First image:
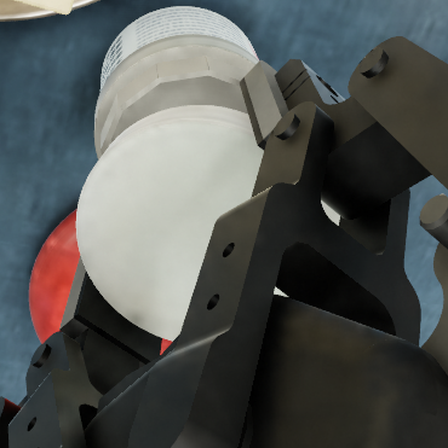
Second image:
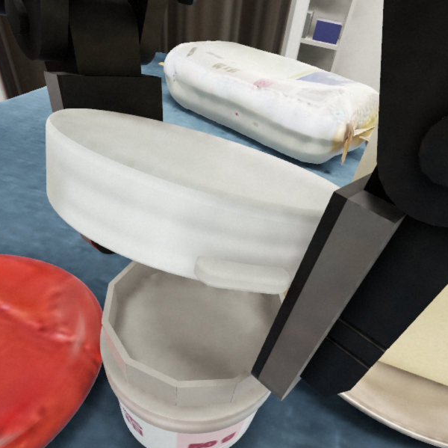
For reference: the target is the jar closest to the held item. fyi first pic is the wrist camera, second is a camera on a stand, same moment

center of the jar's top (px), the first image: [195, 157]
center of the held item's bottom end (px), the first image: [205, 218]
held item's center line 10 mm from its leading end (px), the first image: [198, 239]
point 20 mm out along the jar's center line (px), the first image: [203, 200]
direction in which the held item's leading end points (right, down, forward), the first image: [0.15, -0.35, 0.92]
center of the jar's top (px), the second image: [200, 300]
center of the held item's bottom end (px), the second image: [203, 212]
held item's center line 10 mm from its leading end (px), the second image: [216, 159]
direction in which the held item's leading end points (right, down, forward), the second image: [-0.27, 0.82, 0.49]
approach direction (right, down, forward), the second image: [-0.14, 0.69, 0.71]
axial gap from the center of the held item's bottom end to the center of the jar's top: 25.2 mm
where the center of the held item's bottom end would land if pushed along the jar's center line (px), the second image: [195, 299]
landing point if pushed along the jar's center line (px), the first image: [194, 161]
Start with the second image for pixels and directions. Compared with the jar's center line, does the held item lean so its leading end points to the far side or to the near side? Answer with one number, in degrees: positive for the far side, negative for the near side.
-14
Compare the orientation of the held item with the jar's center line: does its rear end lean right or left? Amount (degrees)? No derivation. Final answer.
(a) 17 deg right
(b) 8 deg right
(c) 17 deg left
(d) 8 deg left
b
